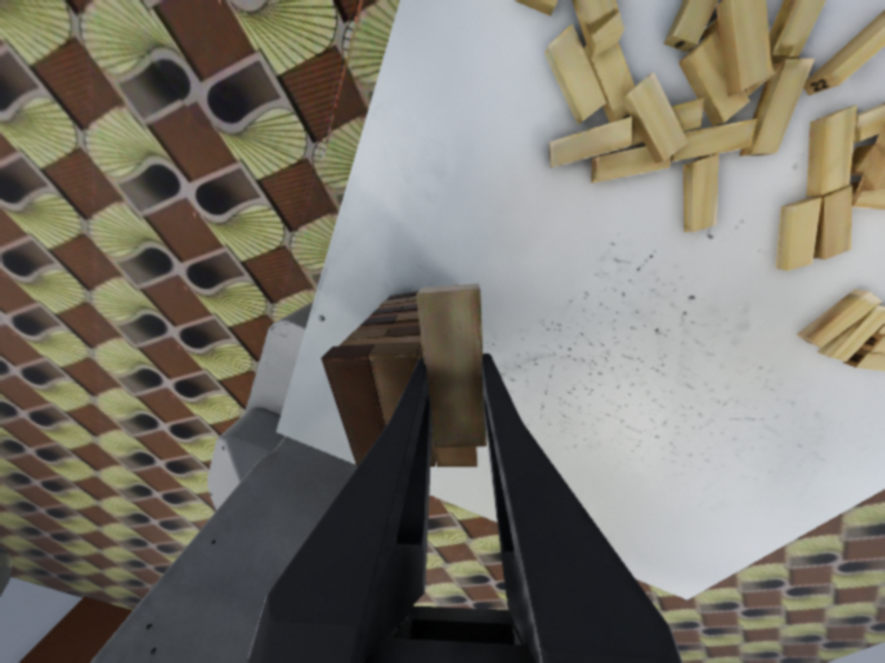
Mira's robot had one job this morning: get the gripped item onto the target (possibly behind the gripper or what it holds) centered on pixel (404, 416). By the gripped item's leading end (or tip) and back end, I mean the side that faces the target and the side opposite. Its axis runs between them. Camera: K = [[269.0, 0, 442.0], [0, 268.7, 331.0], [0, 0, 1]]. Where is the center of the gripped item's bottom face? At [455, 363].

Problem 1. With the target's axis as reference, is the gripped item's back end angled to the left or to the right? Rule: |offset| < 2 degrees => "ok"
ok

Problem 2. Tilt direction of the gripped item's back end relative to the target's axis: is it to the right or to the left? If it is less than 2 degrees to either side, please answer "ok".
ok

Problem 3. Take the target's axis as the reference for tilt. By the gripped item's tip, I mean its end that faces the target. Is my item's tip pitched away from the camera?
Yes.

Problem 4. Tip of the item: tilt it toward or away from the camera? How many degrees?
Toward, 3.8°

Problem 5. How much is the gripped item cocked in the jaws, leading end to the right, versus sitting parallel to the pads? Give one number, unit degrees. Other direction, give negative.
-0.1

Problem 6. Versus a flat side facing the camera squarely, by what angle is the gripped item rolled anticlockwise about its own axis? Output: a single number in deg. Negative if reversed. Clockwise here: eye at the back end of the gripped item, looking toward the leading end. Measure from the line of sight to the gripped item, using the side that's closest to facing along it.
6.6

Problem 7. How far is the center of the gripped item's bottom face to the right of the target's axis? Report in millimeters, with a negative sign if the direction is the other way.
19

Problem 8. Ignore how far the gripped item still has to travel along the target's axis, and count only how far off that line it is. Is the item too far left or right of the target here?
right

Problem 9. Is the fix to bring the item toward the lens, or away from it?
Away from the lens, 38 mm.
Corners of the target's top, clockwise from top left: [366, 354], [416, 351], [435, 467], [395, 468]
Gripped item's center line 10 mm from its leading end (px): [455, 374]
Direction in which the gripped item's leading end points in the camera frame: [0.07, -0.33, 0.94]
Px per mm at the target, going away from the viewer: 1.6
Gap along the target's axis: 5 mm
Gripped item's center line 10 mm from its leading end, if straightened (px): [455, 376]
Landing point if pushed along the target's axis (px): [456, 357]
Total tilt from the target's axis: 4.0 degrees
